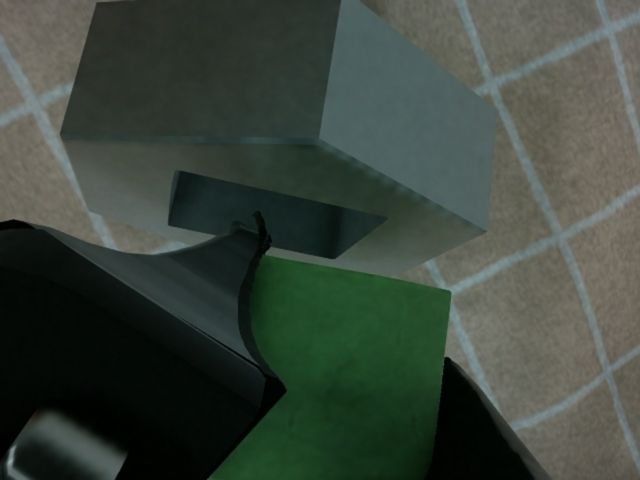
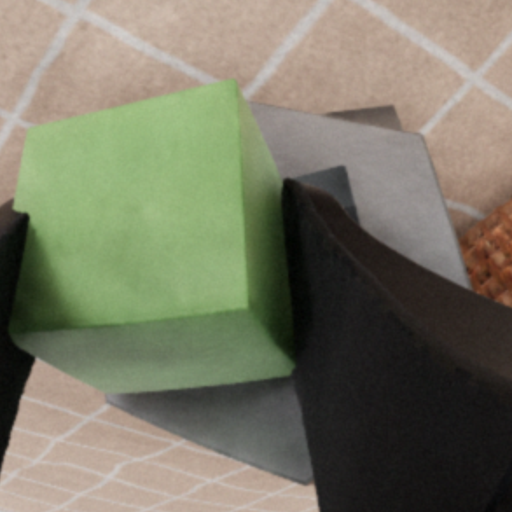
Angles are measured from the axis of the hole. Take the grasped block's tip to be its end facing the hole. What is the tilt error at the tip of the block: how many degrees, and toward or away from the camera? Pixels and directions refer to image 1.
5° toward the camera
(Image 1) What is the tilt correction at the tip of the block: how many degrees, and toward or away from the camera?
5° away from the camera
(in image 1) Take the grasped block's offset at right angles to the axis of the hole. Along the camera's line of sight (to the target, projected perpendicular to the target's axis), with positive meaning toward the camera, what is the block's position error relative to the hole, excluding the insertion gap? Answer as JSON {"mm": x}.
{"mm": 3}
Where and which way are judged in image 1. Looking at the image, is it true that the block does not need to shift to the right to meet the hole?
Yes
